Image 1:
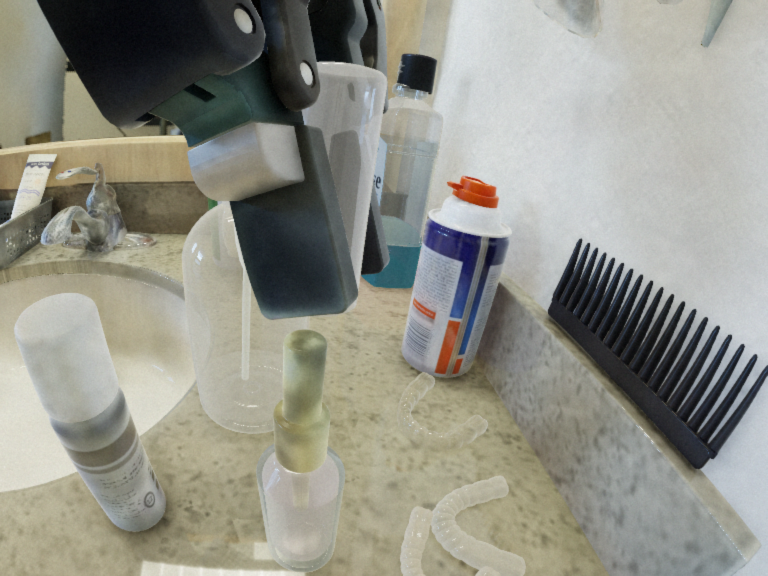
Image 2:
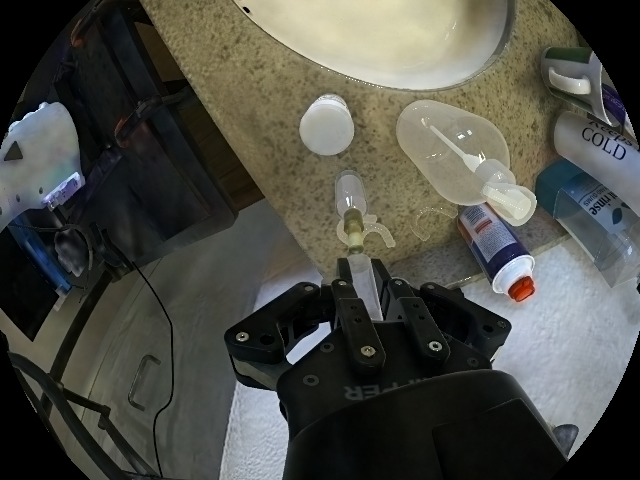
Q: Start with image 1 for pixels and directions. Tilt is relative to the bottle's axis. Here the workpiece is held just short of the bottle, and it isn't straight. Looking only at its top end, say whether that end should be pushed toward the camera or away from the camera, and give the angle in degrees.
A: Toward the camera, 3.7°
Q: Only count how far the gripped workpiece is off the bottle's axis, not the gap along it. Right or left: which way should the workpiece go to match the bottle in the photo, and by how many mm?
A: Left, 2 mm
